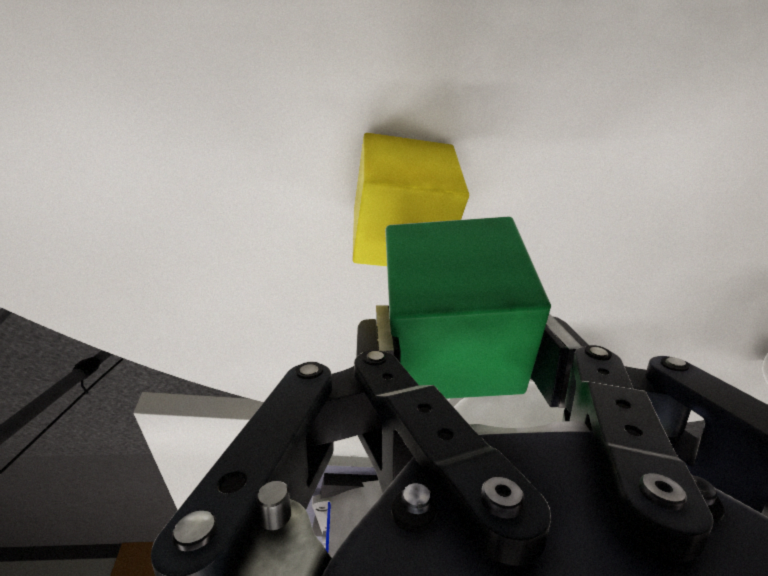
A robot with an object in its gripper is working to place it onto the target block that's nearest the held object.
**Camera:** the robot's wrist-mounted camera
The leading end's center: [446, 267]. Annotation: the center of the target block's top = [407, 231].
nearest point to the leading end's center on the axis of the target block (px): [412, 273]
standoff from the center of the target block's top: 0.0301 m
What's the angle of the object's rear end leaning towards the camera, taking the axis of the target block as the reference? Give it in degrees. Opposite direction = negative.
1
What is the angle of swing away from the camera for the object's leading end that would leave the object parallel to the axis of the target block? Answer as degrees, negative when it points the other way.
-1
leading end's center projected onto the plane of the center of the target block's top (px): [437, 225]
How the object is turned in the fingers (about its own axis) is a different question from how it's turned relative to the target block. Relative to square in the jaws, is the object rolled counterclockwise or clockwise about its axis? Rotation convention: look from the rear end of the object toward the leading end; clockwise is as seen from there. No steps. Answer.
counterclockwise
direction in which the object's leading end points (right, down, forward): [-0.03, -0.69, 0.73]
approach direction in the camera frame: [-0.03, -0.70, 0.71]
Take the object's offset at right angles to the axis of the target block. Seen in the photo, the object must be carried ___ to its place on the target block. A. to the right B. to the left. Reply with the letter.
B
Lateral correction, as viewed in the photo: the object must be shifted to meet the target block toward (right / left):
Left
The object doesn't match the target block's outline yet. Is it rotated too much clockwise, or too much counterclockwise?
It's rotated too much counterclockwise.
